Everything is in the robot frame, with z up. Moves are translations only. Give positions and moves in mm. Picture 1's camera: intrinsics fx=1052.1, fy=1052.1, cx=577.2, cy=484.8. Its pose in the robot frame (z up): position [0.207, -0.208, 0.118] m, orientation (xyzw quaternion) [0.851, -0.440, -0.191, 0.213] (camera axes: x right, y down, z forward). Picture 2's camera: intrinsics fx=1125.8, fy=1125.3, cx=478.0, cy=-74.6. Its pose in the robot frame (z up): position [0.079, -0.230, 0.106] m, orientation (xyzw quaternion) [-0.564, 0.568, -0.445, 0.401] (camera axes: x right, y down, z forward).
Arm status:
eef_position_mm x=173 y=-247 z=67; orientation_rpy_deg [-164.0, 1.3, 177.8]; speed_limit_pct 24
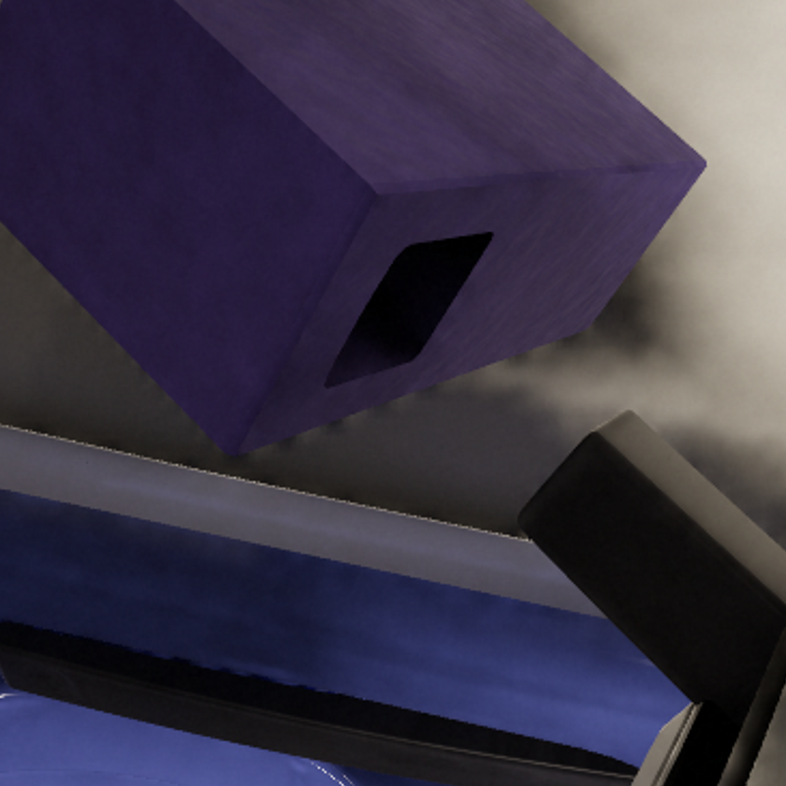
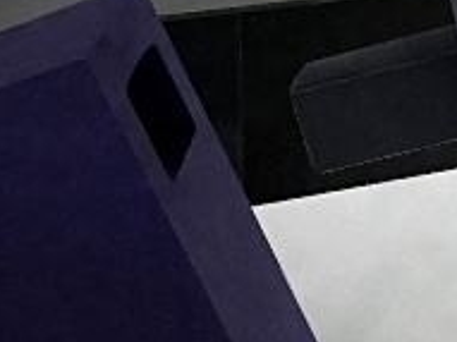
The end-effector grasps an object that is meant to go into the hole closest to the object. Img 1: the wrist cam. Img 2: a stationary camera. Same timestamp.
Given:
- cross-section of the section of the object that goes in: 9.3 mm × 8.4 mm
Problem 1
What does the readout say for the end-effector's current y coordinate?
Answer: -247 mm
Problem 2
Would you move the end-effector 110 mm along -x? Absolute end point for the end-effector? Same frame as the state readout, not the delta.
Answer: x=63 y=-247 z=67
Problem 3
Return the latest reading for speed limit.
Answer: 24%
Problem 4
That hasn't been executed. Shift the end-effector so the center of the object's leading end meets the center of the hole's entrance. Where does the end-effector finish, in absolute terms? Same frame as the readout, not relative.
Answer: x=176 y=-233 z=66
